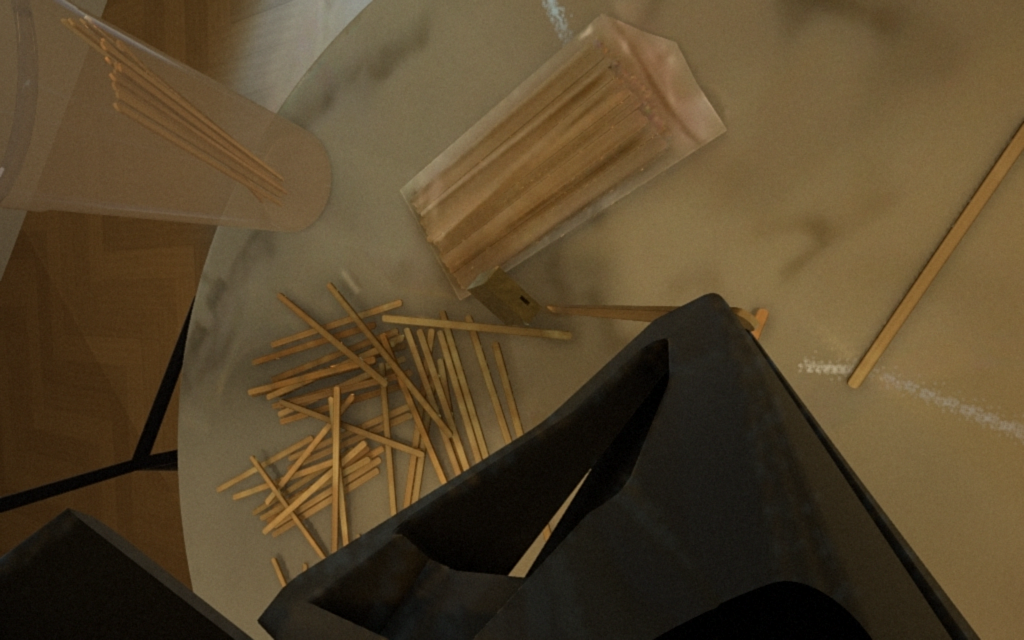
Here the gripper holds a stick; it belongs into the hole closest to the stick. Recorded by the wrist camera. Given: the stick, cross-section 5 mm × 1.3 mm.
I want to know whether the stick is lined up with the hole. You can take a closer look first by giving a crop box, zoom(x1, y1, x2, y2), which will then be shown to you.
zoom(500, 250, 610, 360)
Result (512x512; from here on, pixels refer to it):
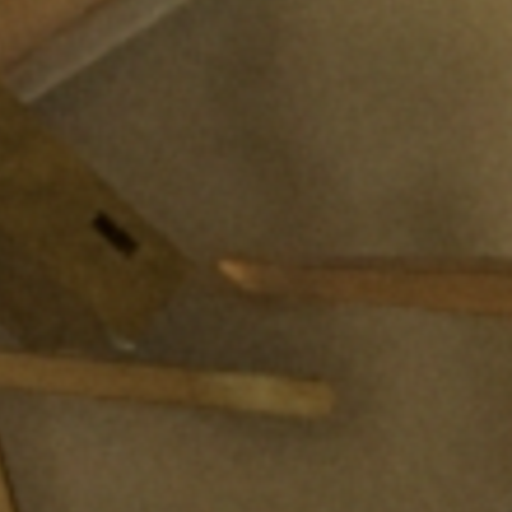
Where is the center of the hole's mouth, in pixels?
(115, 235)
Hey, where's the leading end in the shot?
(236, 272)
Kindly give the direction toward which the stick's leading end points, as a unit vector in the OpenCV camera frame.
[-0.16, -0.04, 0.99]
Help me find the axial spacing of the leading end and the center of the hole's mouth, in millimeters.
9.9 mm
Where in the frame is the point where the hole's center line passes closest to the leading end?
(153, 228)
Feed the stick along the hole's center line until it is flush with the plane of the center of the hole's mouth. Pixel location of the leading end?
(194, 277)
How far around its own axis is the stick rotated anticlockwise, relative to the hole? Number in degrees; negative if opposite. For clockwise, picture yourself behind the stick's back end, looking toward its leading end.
0
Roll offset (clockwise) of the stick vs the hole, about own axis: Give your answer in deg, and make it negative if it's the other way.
0
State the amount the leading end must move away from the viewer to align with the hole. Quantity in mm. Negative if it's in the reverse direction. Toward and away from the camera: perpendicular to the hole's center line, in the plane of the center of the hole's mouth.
-8.7
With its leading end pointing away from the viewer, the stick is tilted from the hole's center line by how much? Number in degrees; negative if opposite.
13
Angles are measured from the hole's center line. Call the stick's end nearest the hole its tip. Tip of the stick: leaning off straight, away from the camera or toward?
Away
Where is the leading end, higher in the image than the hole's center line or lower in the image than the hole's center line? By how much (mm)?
Lower, 5.6 mm
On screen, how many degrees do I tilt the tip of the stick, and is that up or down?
2°, down
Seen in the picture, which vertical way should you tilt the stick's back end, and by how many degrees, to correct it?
Up, 2°
